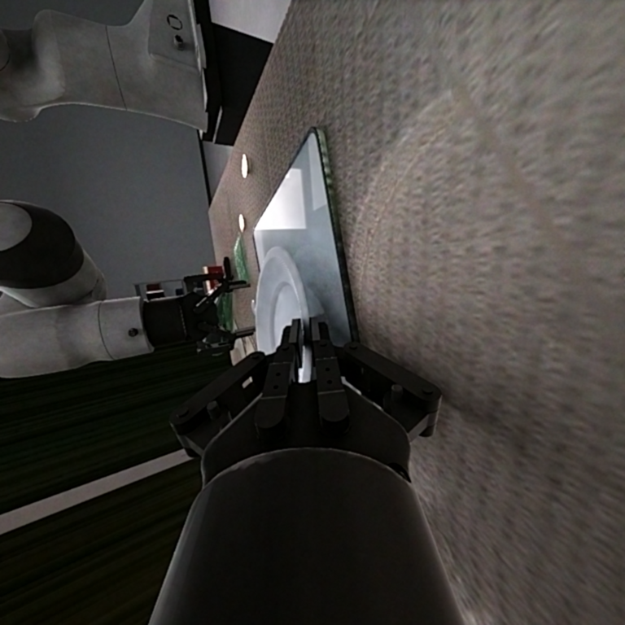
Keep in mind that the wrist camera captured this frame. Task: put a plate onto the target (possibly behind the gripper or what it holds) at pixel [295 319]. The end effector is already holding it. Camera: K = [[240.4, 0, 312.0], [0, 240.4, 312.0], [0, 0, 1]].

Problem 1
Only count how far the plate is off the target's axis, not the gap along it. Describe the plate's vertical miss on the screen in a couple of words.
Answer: Too far down
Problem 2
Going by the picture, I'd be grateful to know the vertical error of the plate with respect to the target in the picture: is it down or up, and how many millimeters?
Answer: Down, 13.0 mm
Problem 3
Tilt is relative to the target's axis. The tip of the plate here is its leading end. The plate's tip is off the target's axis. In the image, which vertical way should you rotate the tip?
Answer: Up
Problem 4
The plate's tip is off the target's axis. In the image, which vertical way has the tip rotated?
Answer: Down
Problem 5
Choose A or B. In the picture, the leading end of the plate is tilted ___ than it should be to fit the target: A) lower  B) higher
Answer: A
